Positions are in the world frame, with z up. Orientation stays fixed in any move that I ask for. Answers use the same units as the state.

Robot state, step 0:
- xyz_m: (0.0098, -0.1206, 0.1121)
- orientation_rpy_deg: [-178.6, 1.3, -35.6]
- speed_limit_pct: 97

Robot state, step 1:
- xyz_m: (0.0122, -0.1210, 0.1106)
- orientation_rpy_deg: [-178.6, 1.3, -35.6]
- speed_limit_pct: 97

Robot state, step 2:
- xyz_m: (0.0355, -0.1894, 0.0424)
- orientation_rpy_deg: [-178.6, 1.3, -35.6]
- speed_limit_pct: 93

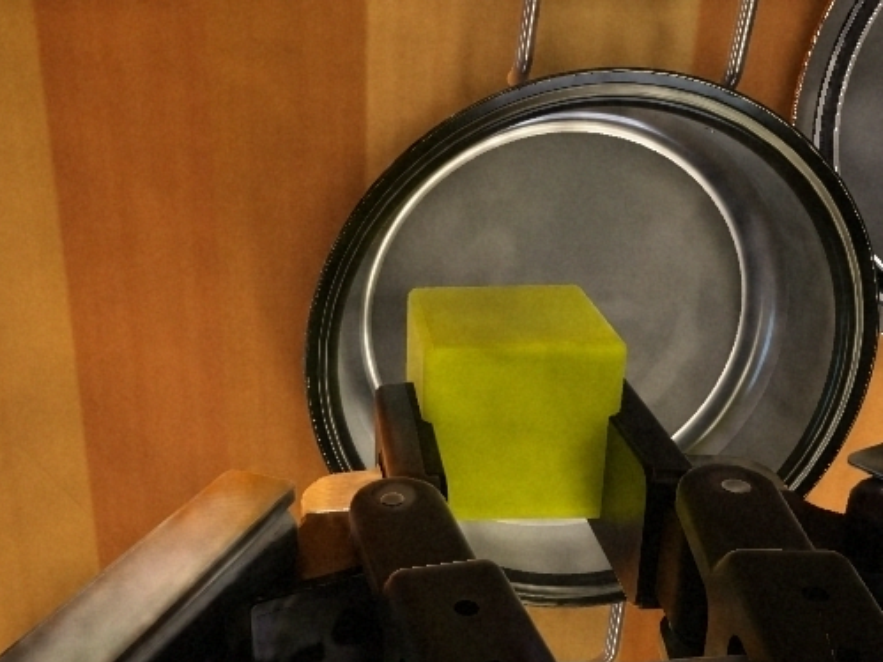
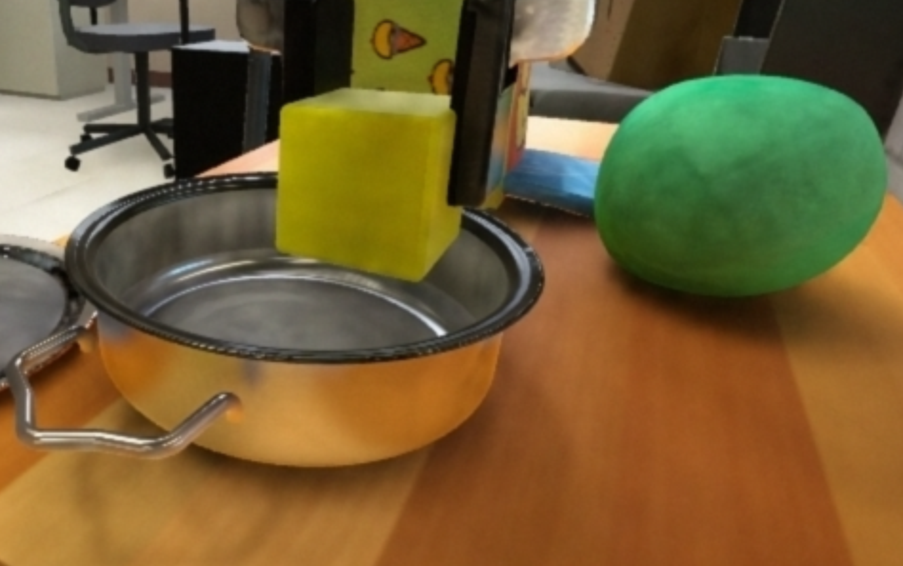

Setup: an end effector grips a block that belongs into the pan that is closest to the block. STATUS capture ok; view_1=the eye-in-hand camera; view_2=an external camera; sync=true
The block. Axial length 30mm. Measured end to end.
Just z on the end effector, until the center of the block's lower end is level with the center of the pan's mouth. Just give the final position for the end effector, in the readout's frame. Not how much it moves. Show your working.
Now at (0.0355, -0.1894, 0.0424)
Move by (0.0000, 0.0000, -0.0023)
x: 0.0355 + 0.0000 = 0.0355
y: -0.1894 + 0.0000 = -0.1894
z: 0.0424 - 0.0023 = 0.0401
=> (0.0355, -0.1894, 0.0401)
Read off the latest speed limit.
93%
